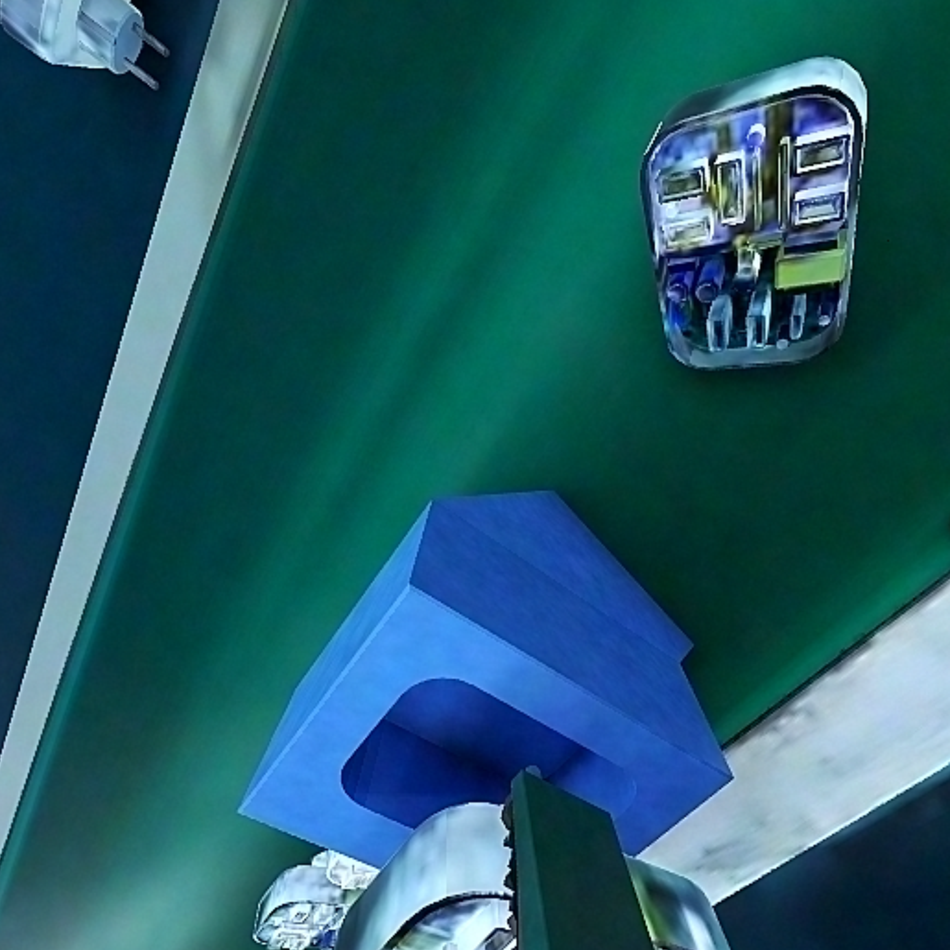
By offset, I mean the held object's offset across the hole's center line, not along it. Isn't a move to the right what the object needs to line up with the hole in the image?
No
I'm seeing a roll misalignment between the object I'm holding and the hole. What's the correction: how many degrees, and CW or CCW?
1.8° CW
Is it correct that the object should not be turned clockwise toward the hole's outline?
No
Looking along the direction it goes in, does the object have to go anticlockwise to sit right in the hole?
No
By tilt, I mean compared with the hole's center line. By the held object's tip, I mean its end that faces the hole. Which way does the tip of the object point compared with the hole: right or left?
Left
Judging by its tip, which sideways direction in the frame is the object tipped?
Left
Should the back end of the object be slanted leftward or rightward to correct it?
It should be slanted leftward.
